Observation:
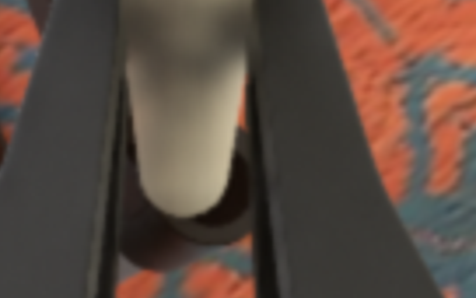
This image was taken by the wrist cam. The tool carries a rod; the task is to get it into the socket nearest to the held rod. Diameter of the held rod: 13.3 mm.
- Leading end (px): [183, 172]
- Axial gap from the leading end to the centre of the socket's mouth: 5 mm
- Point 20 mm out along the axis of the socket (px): [246, 157]
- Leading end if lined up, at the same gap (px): [219, 177]
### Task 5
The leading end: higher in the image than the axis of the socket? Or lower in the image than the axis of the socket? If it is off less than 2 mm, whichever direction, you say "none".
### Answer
none
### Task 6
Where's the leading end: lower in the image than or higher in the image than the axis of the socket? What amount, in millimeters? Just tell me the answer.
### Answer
1 mm higher
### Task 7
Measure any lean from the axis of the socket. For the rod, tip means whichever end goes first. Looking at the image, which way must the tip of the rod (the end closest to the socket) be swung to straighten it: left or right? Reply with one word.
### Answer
left
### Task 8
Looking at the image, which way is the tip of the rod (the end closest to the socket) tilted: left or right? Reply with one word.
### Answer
right
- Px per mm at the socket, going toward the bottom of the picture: 6.4
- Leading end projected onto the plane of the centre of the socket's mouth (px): [176, 178]
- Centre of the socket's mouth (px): [211, 183]
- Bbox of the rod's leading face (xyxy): [140, 129, 227, 216]
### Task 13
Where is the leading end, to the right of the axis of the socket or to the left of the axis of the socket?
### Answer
Left
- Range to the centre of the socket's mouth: 23.3 cm
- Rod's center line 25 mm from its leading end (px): [184, 136]
